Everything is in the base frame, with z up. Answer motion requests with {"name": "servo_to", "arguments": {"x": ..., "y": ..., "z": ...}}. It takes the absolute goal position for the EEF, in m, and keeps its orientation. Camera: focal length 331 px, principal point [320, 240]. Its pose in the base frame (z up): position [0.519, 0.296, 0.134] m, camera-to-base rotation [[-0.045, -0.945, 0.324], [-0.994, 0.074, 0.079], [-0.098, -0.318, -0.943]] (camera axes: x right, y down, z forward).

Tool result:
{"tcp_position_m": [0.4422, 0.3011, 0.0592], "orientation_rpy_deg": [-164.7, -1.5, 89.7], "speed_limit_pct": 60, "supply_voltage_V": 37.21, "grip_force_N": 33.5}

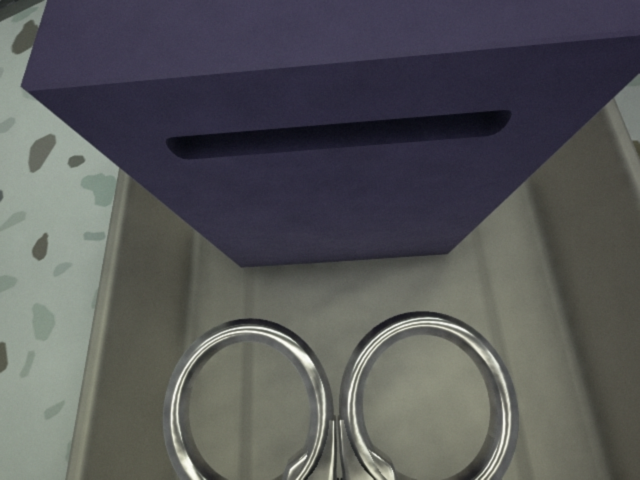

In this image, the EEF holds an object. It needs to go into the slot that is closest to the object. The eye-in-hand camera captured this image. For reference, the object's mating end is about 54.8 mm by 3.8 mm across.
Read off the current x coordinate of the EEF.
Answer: 0.4422
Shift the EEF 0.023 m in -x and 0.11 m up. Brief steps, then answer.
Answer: Now at [0.4422, 0.3011, 0.0592]
Move by [-0.0230, 0.0000, 0.1100]
x: 0.4422 - 0.0230 = 0.4192
y: 0.3011 + 0.0000 = 0.3011
z: 0.0592 + 0.1100 = 0.1692
Answer: {"name": "servo_to", "arguments": {"x": 0.4192, "y": 0.3011, "z": 0.1692}}
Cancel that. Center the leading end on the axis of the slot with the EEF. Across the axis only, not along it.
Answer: {"name": "servo_to", "arguments": {"x": 0.4422, "y": 0.2986, "z": 0.0670}}
